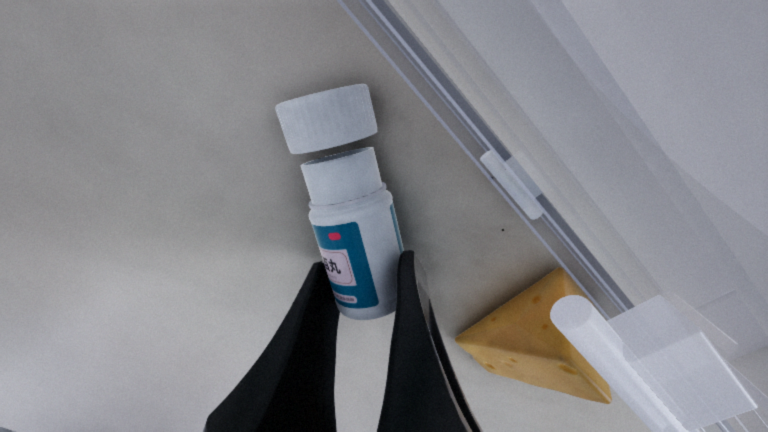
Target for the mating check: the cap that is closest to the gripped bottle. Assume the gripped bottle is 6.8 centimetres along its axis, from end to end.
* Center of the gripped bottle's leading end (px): [337, 156]
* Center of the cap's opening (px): [334, 141]
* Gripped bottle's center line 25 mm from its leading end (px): [352, 212]
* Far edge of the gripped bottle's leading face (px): [336, 153]
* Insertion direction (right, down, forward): [-0.22, -0.91, -0.36]
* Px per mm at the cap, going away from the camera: 0.3
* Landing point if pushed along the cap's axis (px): [333, 141]
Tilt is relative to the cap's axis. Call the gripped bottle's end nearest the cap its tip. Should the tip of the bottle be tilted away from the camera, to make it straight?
No
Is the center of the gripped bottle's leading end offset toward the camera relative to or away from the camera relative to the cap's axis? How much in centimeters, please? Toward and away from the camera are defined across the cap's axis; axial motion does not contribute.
Unclear from this view: probably between 1.20 cm toward and 0.50 cm away. I'd look again from closer, or from another side.
